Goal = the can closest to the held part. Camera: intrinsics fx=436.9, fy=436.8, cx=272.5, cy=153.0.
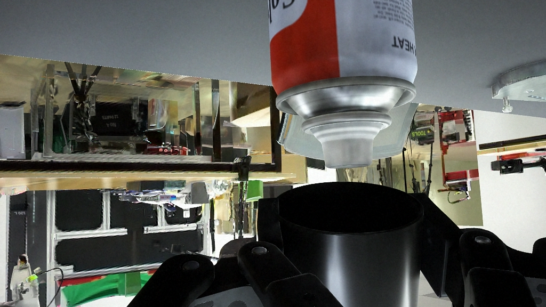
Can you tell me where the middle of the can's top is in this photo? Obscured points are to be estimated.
(348,166)
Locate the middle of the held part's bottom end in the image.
(345,203)
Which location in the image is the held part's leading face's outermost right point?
(422,204)
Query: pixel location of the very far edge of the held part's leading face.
(346,181)
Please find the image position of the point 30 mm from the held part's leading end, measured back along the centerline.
(345,279)
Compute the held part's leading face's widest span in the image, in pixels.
151 px
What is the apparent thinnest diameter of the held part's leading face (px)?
52 px
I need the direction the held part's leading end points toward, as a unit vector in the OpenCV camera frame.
[-0.03, -0.97, -0.23]
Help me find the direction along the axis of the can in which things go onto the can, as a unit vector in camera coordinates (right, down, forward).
[-0.05, -0.99, 0.11]
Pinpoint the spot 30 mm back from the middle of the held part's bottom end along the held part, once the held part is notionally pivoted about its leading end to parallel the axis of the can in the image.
(351,289)
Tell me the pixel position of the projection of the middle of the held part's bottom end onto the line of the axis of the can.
(351,203)
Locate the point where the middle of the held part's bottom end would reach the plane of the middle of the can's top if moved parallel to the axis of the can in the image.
(343,167)
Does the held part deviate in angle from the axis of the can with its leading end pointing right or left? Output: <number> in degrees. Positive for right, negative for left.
4
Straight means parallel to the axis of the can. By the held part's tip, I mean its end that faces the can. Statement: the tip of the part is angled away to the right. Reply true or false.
true
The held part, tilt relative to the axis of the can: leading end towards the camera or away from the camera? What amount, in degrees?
towards, 20 degrees
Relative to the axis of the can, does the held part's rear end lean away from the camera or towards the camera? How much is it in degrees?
away, 20 degrees
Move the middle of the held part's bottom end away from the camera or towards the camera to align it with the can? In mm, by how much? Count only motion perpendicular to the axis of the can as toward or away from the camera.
Unclear from this view: somewhere between 17.0 mm towards and 3.0 mm away. A closer look or another angle would help.
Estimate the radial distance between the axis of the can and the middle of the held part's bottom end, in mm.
2.0 mm
